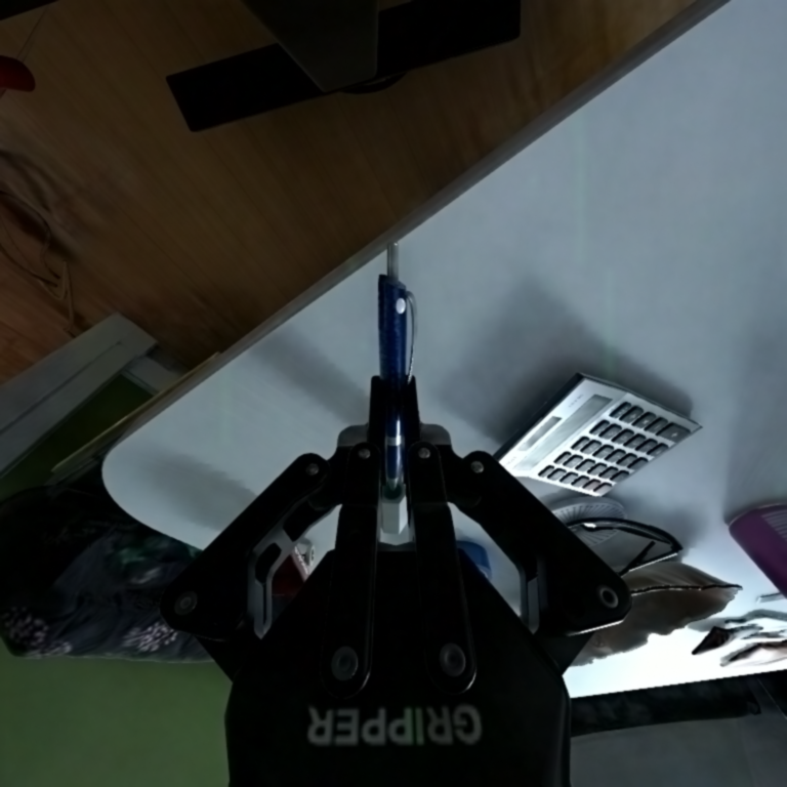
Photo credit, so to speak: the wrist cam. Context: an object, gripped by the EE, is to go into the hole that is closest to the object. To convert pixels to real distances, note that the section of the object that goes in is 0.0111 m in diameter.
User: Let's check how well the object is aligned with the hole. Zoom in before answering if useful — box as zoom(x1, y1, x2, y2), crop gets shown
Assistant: zoom(340, 420, 450, 530)
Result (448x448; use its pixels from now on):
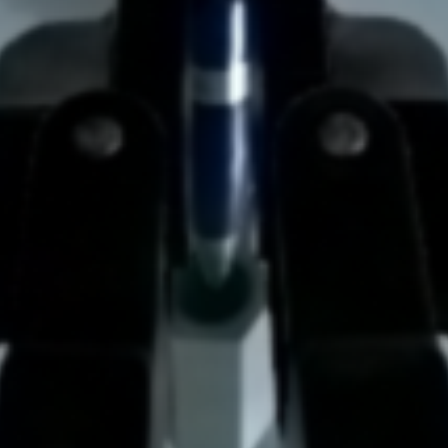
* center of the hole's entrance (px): [211, 287]
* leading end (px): [215, 280]
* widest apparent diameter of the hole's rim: 78 px
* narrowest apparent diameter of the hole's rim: 67 px
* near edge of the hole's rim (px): [211, 322]
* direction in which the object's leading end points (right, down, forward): [0.00, 0.78, 0.62]
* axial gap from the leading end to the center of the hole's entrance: 2.6 mm
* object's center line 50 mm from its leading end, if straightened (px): [212, 46]
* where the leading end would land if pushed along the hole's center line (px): [215, 290]
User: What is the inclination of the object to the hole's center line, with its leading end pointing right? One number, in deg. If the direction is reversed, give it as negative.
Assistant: 0
